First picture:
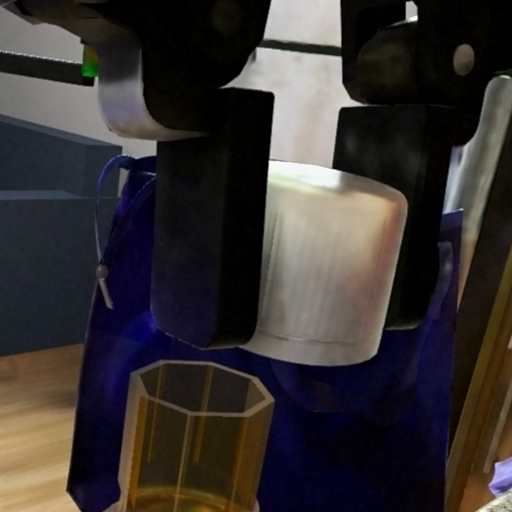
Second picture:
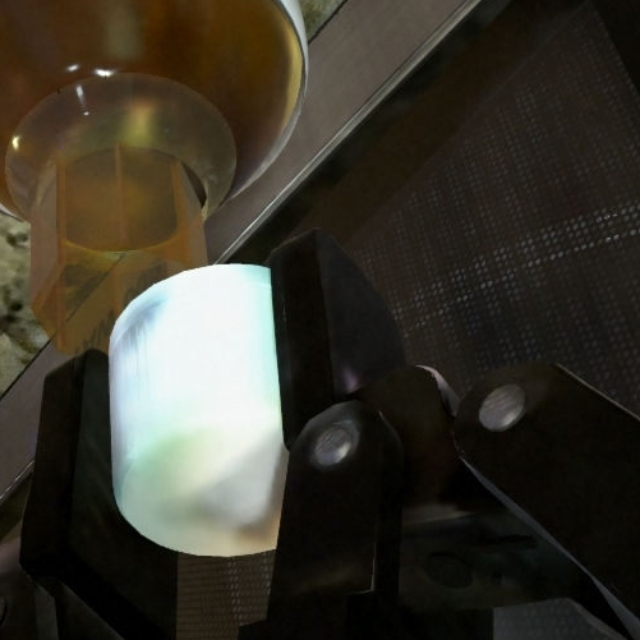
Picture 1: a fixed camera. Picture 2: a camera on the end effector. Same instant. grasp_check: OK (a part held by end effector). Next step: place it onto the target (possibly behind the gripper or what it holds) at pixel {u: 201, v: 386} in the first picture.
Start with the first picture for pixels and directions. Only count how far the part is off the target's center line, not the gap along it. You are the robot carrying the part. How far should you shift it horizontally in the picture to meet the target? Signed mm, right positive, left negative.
-12.9 mm
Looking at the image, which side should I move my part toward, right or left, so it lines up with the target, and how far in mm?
Left, 12.9 mm
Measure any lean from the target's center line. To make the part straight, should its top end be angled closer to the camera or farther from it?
It should be angled farther from the camera.
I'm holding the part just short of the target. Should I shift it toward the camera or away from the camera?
I should shift it toward the camera.
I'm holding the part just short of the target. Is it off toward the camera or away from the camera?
It's off away from the camera.
